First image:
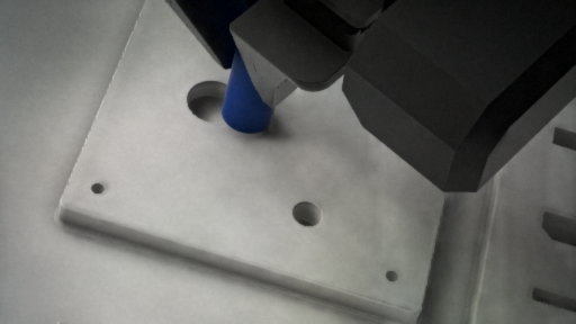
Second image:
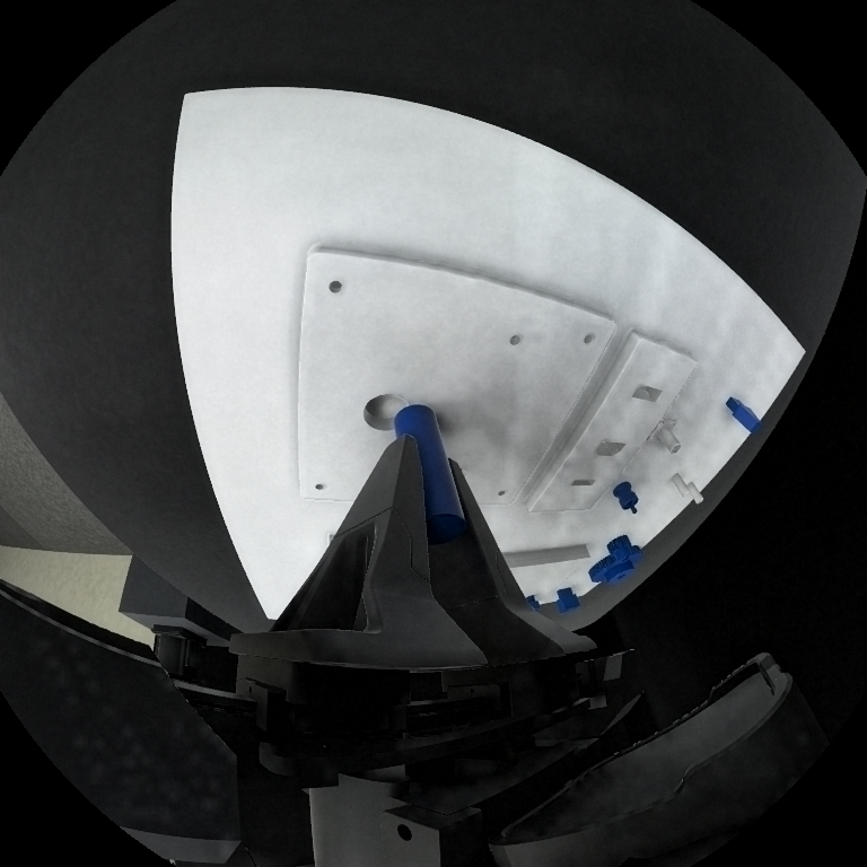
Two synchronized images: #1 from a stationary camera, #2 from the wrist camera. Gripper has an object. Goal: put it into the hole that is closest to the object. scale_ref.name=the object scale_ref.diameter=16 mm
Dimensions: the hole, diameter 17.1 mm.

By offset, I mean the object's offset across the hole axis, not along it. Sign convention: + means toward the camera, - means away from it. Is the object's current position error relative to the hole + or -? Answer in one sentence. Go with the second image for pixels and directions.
The error is -.

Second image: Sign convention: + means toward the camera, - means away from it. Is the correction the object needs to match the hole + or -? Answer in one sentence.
The correction is +.

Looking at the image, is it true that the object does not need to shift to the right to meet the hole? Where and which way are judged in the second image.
Yes
